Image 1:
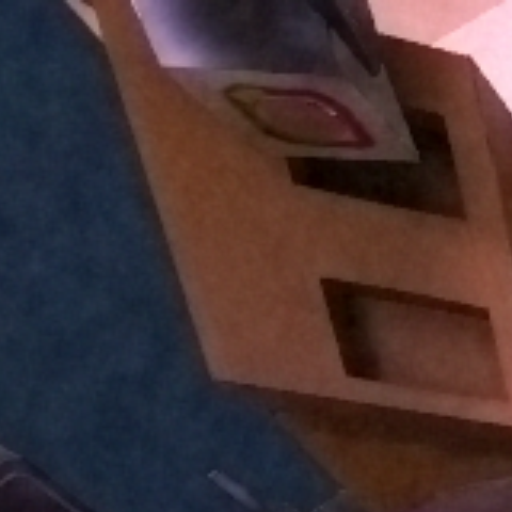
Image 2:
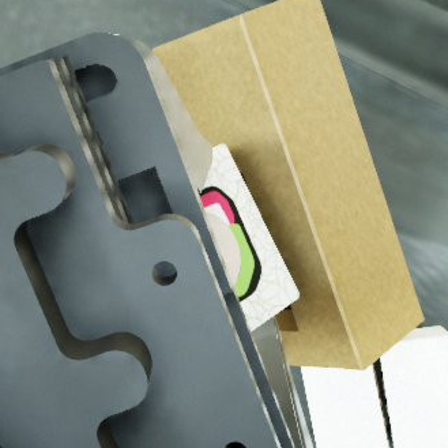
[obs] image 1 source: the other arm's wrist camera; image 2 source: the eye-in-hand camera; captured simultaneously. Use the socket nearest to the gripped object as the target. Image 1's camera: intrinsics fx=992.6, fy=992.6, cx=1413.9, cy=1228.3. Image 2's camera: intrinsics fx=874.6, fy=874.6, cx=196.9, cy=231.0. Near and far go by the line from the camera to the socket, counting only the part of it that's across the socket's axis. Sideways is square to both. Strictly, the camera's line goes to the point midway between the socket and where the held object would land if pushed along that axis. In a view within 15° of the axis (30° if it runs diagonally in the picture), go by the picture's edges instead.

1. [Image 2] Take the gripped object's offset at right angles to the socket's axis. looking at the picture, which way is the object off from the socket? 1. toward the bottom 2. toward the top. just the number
2
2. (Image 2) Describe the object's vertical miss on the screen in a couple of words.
Too far up
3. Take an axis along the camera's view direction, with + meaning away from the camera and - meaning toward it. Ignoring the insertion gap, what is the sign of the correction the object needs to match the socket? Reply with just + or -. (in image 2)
+
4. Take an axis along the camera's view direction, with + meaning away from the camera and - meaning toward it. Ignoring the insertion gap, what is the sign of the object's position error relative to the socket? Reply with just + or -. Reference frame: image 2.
-
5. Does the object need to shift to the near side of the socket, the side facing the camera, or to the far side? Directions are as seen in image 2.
far
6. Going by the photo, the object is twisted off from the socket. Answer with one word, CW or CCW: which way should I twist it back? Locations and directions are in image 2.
CW
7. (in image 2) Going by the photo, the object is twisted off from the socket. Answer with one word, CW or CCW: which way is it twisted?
CCW
